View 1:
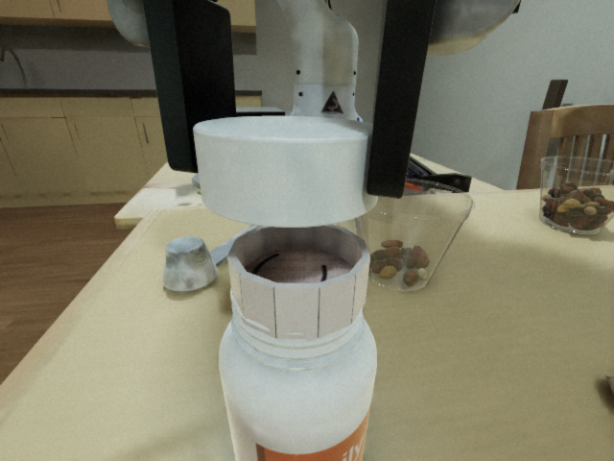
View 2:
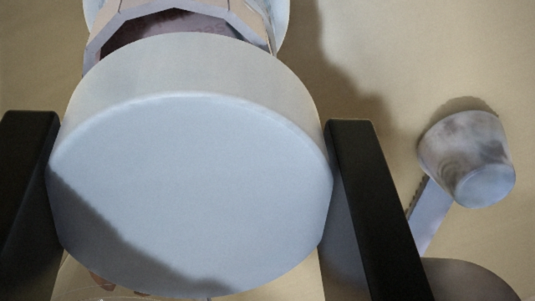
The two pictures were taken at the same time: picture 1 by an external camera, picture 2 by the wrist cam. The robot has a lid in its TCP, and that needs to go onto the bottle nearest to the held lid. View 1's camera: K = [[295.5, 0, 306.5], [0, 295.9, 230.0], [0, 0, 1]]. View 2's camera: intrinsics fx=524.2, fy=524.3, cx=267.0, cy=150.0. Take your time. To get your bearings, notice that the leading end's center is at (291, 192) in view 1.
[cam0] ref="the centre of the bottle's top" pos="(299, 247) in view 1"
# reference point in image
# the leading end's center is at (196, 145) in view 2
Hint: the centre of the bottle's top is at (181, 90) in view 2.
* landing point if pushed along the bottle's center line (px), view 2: (196, 98)
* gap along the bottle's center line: 15 mm
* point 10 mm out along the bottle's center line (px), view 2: (179, 121)
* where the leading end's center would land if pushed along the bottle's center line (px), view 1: (291, 242)
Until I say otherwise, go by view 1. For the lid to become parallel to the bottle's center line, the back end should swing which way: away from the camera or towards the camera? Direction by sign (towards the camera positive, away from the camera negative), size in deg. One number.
-1
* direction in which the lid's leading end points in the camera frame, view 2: [-0.08, -0.63, 0.77]
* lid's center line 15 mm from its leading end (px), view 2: (193, 206)
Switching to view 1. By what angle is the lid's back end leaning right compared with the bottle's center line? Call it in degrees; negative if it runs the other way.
+1
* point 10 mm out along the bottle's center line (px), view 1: (299, 213)
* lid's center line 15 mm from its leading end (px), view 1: (290, 132)
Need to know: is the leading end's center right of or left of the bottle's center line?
left
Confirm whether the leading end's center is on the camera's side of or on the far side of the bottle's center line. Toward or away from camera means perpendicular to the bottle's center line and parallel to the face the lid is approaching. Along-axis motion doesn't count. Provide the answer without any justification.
far side
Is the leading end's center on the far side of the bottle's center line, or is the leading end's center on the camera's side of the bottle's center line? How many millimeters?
far side, 3 mm
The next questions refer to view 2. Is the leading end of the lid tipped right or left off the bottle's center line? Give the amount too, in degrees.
right, 1°
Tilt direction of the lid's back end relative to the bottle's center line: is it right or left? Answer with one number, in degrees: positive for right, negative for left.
-1
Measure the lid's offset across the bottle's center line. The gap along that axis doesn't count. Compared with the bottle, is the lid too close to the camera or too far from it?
Too far
